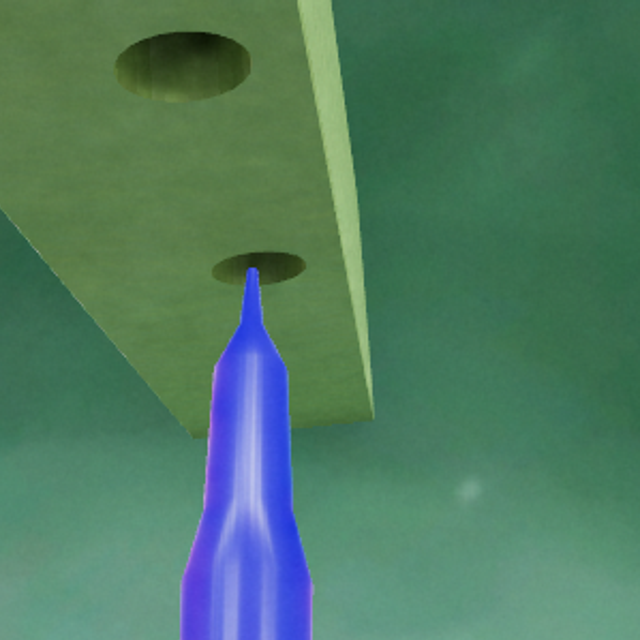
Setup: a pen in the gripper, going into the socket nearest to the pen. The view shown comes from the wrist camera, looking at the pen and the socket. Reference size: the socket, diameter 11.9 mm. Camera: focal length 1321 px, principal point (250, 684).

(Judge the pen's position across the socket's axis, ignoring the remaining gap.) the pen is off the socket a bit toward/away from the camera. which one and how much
toward, 2.7 mm
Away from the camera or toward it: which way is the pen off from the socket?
toward
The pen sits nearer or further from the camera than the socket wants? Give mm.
Nearer, 2.7 mm.
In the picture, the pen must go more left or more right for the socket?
More left
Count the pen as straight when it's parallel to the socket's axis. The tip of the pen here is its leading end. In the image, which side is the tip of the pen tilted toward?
Right
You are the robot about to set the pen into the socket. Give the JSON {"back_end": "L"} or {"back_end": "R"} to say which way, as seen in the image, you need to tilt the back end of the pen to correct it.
{"back_end": "R"}
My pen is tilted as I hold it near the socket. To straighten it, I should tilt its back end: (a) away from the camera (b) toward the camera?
a
